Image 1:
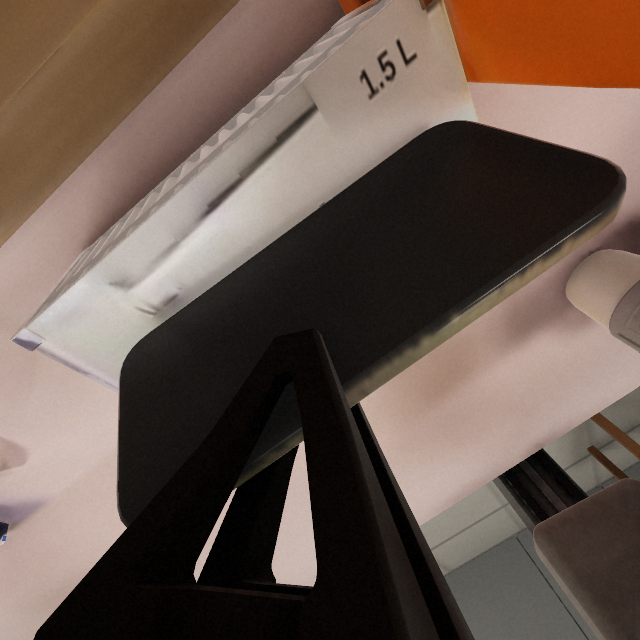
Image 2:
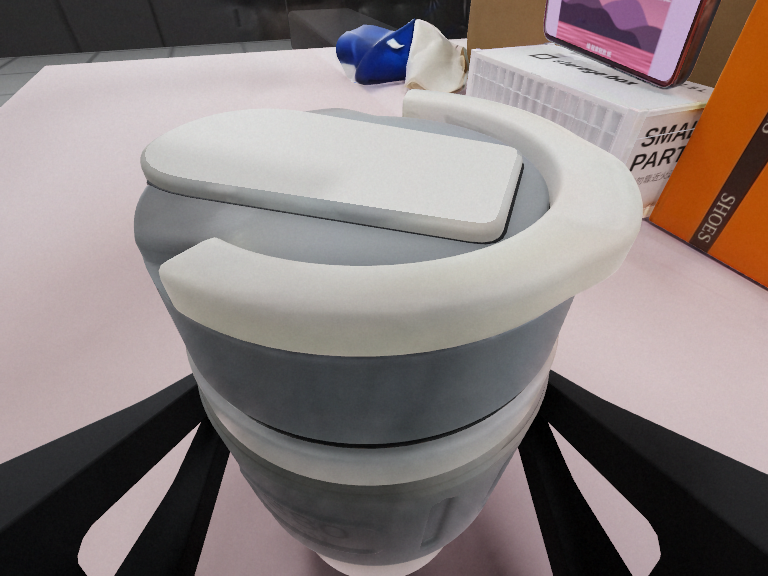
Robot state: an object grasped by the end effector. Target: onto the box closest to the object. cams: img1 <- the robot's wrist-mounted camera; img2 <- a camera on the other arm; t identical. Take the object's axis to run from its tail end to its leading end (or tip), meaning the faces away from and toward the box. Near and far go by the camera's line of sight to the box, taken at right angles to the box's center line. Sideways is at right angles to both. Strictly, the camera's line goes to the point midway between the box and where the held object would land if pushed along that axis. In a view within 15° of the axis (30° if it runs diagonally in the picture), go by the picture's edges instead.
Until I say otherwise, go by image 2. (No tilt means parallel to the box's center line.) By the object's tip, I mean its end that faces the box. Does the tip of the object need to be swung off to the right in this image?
No.
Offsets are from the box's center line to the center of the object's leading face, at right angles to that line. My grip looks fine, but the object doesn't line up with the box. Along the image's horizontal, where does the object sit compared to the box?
To the right of it.
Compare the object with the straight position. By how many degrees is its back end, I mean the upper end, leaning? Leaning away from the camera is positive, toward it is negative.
-9°
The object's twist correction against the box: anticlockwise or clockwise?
The twist correction is anticlockwise.
